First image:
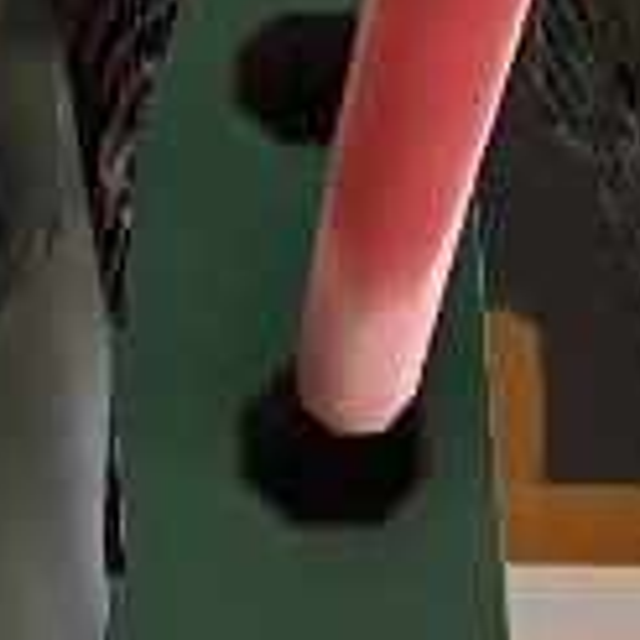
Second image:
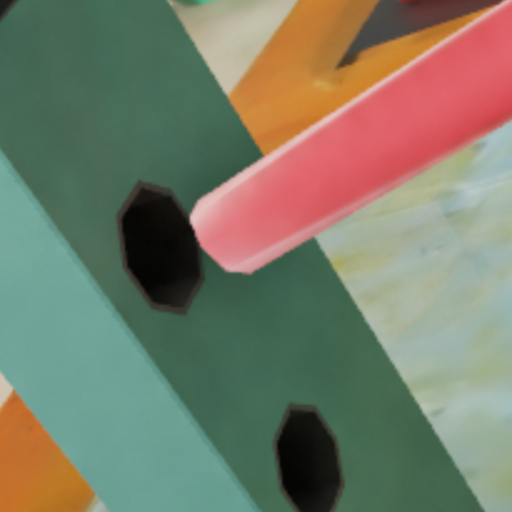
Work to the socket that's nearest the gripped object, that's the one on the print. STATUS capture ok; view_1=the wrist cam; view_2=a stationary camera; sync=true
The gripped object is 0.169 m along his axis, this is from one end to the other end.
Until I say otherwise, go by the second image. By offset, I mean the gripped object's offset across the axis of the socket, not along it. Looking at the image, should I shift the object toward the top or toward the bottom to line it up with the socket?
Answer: Shift it toward the top of the image.

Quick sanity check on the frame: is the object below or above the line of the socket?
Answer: Below

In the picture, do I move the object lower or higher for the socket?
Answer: Move it higher in the picture.

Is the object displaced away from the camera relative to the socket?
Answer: No

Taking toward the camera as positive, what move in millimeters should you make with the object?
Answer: -1.4 mm

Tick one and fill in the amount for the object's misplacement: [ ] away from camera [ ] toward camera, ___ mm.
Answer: Toward camera, 1.4 mm

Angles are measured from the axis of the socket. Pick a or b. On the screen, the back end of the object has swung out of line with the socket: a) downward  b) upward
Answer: b

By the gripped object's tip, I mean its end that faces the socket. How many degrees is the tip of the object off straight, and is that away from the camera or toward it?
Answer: 7°, away from the camera
